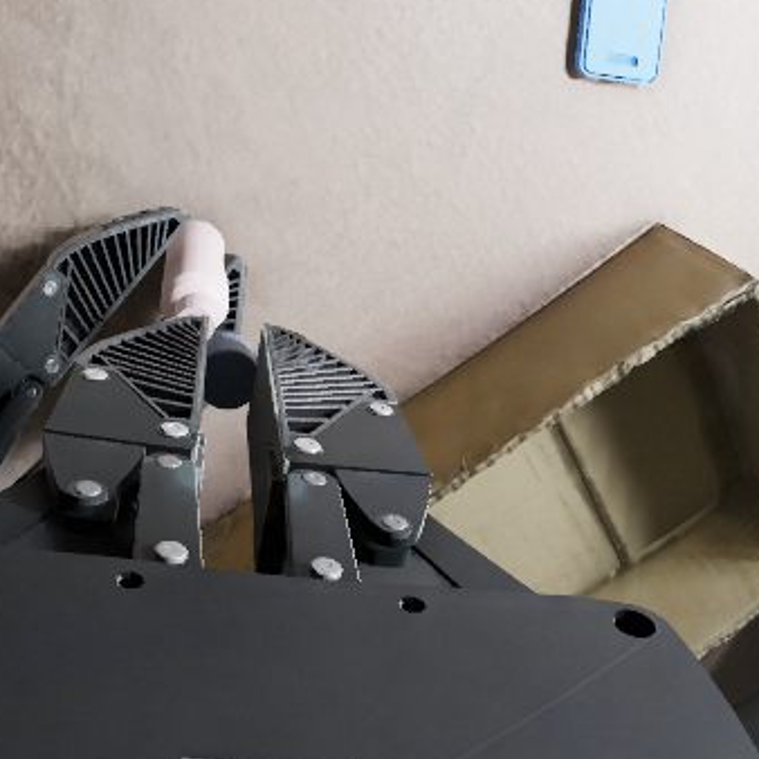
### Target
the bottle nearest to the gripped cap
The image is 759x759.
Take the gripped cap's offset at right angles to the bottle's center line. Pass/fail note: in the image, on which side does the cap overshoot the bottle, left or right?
Right

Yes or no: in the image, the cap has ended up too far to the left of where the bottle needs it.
No

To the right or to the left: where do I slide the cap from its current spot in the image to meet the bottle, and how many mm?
To the left, 8.6 mm

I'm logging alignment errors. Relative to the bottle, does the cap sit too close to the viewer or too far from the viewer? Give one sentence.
It sits too close to the viewer.

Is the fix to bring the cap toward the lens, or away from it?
Away from the lens, 1.9 mm.

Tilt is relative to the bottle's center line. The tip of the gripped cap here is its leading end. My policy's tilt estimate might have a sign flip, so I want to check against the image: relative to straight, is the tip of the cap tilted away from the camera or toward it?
The tip is tilted away from the camera.
